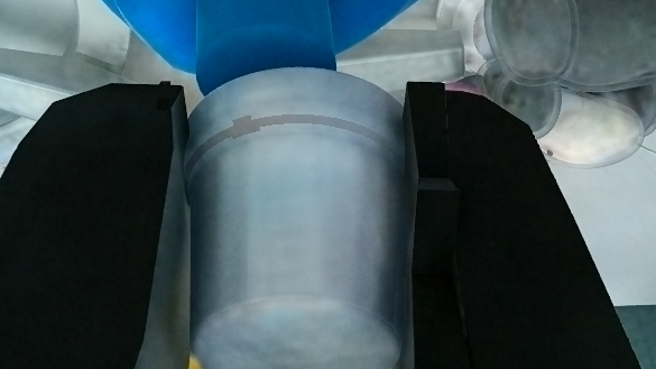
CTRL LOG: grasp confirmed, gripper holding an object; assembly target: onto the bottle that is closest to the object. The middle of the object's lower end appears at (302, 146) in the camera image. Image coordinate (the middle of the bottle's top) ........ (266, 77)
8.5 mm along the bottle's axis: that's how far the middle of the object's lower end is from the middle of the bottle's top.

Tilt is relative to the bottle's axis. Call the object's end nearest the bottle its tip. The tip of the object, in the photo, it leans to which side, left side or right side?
right

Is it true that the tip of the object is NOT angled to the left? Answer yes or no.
yes

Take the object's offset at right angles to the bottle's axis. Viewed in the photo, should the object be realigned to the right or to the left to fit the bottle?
Left

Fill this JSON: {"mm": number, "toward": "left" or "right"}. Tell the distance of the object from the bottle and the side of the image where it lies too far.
{"mm": 3, "toward": "right"}

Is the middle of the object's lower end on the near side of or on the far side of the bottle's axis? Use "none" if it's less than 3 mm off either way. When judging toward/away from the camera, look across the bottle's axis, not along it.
none

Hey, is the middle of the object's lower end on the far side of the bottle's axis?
yes
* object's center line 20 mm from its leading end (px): (297, 315)
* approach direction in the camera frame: [-0.10, -0.76, 0.64]
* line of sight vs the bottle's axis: 46°
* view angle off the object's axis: 51°
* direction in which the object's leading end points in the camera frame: [-0.02, -0.76, 0.65]
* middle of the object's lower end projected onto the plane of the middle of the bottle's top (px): (297, 87)
